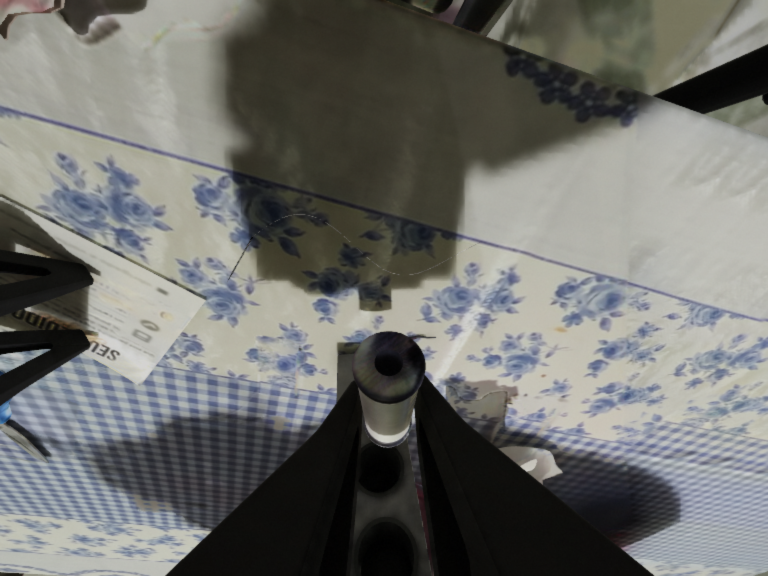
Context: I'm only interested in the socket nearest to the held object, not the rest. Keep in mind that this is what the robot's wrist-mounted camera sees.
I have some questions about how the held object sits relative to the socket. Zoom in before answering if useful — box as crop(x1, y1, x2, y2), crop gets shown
crop(230, 286, 520, 576)
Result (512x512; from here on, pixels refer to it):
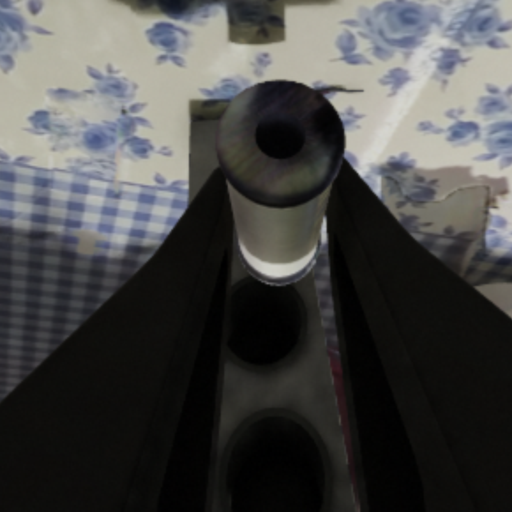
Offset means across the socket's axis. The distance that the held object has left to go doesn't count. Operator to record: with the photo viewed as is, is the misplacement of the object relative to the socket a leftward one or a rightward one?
Rightward
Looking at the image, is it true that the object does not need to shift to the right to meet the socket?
Yes
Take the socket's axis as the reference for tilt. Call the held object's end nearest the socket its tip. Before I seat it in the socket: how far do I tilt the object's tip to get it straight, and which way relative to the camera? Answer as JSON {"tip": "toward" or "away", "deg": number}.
{"tip": "toward", "deg": 17}
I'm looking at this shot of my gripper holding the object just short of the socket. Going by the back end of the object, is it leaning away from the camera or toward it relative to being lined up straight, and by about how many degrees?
Toward the camera, 17°
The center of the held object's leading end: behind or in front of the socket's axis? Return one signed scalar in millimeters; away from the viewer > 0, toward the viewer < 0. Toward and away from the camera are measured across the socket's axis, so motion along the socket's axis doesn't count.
+4.3
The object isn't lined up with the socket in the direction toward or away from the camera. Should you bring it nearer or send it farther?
Nearer
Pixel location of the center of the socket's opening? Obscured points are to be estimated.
(261, 319)
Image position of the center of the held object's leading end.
(278, 238)
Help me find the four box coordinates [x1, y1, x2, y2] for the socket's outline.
[221, 280, 301, 364]
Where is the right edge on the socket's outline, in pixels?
(301, 318)
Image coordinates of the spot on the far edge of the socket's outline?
(261, 280)
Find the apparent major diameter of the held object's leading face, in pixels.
89 px
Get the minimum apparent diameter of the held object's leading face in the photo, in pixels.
84 px
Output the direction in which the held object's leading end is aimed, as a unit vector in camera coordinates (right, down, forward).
[0.00, 0.63, 0.78]
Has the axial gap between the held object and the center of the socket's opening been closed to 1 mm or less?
no
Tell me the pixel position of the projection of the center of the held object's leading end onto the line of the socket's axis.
(258, 256)
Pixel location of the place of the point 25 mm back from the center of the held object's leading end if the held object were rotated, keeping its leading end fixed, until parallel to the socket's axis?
(277, 172)
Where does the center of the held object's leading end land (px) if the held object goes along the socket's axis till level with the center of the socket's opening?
(278, 302)
